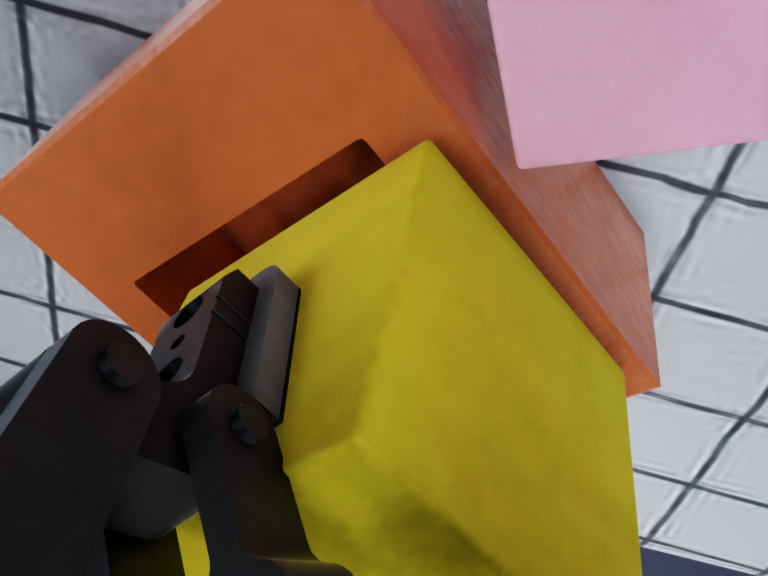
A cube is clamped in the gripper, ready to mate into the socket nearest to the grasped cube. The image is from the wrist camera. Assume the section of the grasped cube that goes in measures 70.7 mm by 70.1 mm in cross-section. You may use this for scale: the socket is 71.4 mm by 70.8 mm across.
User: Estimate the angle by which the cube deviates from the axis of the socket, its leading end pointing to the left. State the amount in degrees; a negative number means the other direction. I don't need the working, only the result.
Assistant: 1

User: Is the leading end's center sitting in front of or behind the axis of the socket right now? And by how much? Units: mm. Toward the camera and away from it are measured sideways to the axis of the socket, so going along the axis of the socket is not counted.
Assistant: in front, 5.5 mm

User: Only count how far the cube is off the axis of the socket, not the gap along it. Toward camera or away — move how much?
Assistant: 5.5 mm away from the camera.

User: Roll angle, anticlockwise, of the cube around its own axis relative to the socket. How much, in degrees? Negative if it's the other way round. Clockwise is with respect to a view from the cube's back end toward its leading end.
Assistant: 1

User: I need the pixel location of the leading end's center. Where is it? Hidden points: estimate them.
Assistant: [402, 330]

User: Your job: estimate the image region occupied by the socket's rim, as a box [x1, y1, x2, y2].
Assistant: [132, 136, 559, 460]

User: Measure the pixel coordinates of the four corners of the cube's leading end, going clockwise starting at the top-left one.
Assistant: [188, 289], [429, 134], [625, 371], [384, 464]

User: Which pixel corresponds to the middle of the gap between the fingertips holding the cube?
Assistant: [382, 428]

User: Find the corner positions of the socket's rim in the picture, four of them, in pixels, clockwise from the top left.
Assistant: [132, 282], [362, 136], [559, 374], [328, 460]

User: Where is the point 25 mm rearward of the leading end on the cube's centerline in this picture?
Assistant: [384, 414]

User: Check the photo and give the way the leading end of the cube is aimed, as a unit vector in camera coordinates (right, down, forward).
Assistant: [0.17, -0.64, 0.75]

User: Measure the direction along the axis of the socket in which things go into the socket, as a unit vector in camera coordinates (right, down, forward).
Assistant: [0.18, -0.64, 0.75]

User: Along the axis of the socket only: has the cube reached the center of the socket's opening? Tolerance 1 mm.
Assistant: yes

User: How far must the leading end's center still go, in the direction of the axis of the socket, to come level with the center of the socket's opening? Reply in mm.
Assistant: 1.0 mm

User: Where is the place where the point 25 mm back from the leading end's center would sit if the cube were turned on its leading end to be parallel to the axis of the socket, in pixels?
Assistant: [382, 414]

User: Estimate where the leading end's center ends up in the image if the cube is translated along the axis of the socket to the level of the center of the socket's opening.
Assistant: [403, 327]

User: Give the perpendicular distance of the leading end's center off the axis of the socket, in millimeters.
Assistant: 14.3 mm
